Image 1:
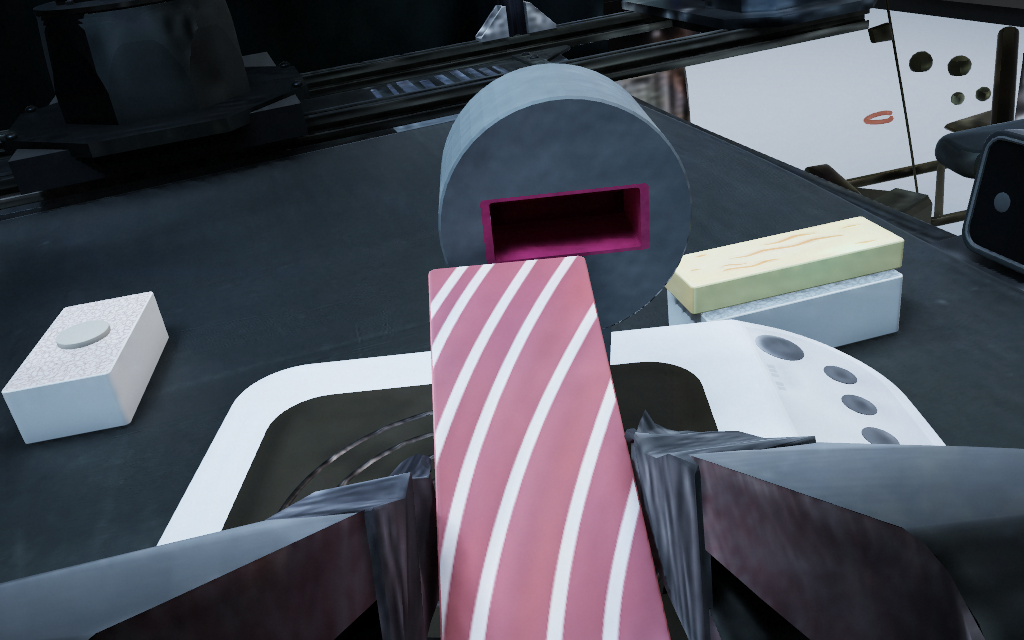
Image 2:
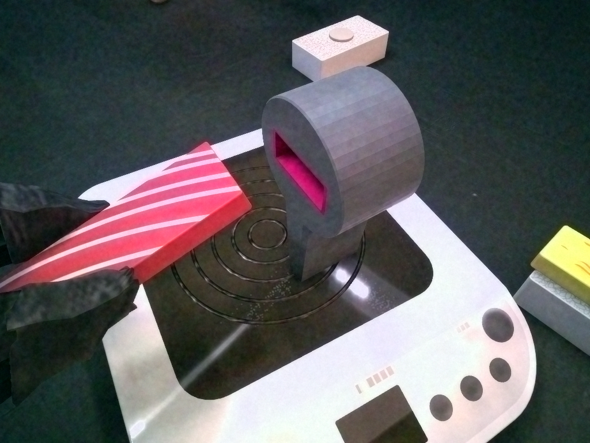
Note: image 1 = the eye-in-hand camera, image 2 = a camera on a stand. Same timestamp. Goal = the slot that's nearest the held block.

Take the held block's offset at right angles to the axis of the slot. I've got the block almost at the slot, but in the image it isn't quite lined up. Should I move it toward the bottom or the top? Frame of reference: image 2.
bottom
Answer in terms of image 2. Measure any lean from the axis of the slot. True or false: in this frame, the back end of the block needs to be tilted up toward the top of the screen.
True
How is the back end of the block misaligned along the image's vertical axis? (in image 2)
Tilted down
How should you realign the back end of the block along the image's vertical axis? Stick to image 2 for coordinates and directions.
Tilt it up
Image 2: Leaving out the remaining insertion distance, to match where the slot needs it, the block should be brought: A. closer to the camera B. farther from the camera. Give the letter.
A
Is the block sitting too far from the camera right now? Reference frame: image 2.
Yes
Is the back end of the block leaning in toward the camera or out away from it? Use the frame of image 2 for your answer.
away
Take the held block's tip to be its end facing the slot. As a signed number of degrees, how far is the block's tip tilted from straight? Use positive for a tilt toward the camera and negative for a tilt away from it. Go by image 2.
+13°
